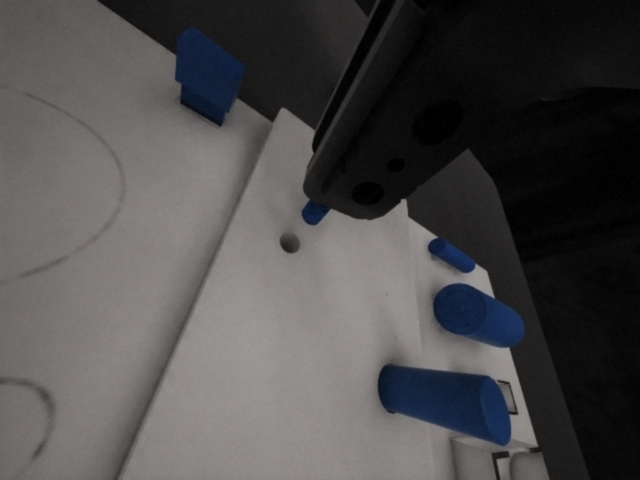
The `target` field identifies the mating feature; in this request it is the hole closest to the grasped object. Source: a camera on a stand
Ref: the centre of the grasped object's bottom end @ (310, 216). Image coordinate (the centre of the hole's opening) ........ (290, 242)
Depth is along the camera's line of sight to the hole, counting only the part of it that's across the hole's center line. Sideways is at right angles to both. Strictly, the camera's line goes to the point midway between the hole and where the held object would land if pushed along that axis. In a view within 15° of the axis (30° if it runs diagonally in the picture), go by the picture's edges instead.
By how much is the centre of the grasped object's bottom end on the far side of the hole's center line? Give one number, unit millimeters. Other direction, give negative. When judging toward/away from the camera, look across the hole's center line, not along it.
9.0
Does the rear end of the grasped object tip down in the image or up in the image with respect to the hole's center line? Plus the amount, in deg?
up, 8.3°
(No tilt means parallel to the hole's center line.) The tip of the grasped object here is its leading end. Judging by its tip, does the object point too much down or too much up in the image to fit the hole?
down
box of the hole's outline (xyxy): [280, 232, 300, 253]
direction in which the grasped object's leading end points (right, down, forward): [-0.42, 0.42, 0.80]
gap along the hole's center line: 8.9 mm
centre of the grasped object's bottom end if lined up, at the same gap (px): (301, 234)
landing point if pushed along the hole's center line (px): (299, 225)
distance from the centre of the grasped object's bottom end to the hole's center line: 9.5 mm
